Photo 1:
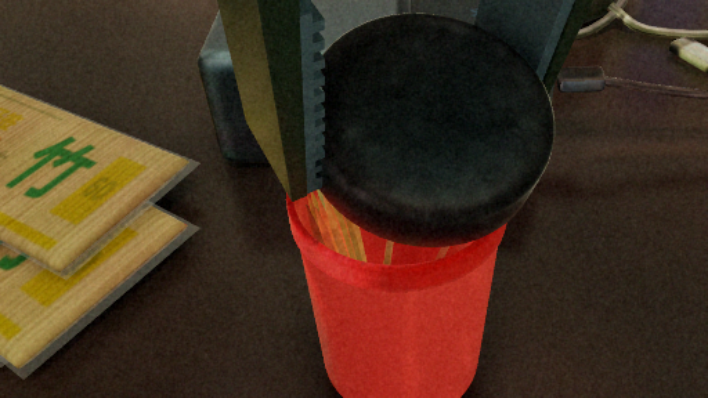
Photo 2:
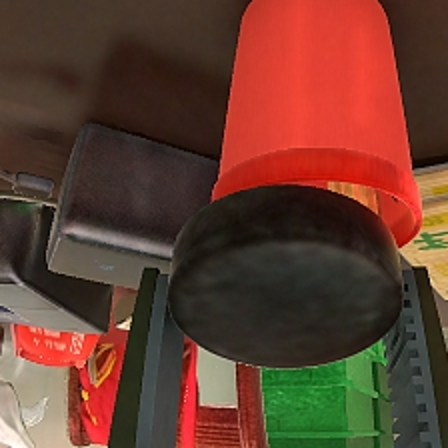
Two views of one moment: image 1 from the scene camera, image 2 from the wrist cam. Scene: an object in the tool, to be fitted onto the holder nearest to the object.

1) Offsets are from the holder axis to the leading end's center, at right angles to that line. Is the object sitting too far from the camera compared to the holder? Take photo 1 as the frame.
Yes
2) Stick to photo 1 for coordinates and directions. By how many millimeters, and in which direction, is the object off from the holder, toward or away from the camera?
4.4 mm away from the camera
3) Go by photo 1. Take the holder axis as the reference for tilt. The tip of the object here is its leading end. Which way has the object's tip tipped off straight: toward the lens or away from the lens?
Away from the lens, by 17.9°.
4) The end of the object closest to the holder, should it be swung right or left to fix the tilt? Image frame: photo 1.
It should be swung right.
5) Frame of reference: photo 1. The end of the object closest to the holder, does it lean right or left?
It leans left.
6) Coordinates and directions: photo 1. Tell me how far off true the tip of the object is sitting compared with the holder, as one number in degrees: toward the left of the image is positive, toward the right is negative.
9.4°
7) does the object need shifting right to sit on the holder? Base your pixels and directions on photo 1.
no
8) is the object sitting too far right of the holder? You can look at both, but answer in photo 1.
yes
